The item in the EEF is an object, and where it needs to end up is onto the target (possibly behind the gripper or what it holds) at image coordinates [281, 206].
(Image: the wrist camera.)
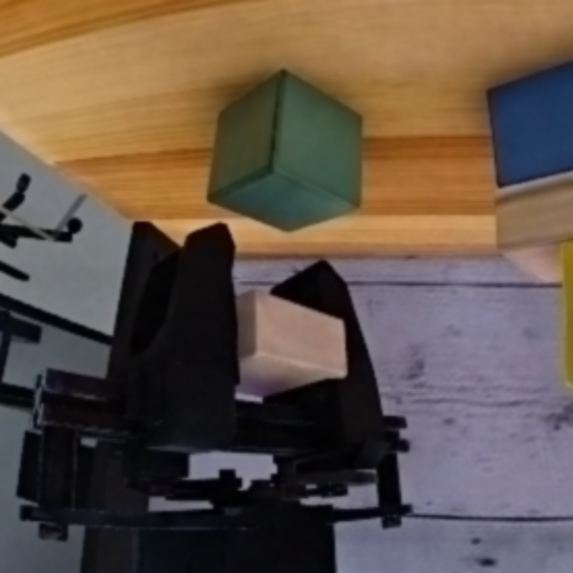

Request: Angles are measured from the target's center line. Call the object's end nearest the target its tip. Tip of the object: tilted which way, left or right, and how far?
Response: 7° to the left

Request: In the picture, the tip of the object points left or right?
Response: left

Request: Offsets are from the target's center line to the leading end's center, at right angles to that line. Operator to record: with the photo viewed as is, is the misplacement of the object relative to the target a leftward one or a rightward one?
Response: Leftward

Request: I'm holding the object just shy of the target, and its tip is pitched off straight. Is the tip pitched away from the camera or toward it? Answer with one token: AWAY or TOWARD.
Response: AWAY

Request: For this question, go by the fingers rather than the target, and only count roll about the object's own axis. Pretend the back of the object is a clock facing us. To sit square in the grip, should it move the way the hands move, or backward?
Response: It should move backward, 8°.

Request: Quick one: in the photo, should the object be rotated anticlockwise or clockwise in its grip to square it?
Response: It should be rotated anticlockwise in its grip.

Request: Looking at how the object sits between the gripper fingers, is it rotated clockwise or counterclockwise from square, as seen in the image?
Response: Clockwise

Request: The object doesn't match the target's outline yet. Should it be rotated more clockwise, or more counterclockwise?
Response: It should be rotated more counterclockwise.

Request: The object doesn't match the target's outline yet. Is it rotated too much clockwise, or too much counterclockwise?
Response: It's rotated too much clockwise.
